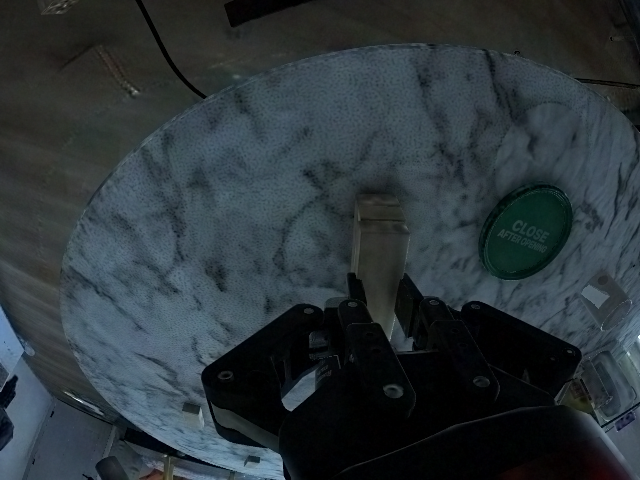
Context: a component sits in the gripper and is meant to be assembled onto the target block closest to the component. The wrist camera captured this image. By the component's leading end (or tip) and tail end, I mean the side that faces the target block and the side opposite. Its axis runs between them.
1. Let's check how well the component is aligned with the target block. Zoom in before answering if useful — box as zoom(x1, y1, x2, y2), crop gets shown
zoom(260, 160, 460, 360)
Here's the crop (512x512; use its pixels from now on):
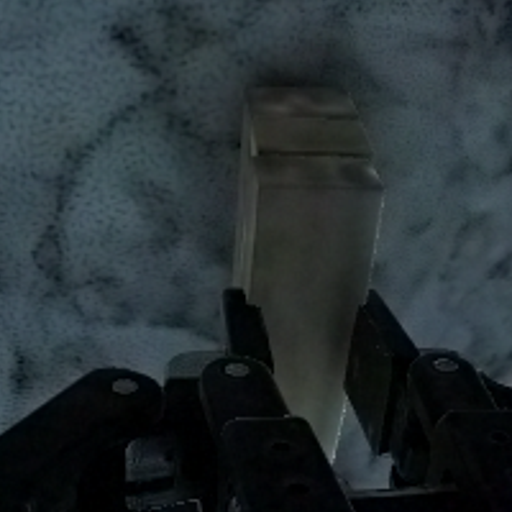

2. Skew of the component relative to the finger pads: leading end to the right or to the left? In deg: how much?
0 degrees

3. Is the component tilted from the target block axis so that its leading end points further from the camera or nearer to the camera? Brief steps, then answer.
If it were straight, the component would be seen about 43° from end-on
It's seen about 36° from end-on
Its tail end leans 43 - 36 = 7° nearer to the camera, so its leading end points further from the camera
=> Further

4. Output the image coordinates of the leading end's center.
x=292, y=308

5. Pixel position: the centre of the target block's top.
x=299, y=291

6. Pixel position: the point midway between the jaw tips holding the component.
x=294, y=327

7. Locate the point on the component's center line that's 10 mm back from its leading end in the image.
x=299, y=333

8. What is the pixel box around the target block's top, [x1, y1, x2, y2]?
[234, 150, 377, 400]

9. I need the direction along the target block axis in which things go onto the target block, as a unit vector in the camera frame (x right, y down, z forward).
[0.00, -0.57, 0.82]

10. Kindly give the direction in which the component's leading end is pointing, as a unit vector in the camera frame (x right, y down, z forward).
[0.01, -0.45, 0.89]

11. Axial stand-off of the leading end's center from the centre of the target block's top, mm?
5.2 mm

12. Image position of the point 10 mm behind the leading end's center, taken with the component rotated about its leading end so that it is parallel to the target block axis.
x=298, y=338

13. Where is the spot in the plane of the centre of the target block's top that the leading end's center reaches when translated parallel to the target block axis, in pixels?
x=289, y=293

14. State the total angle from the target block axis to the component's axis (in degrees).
8
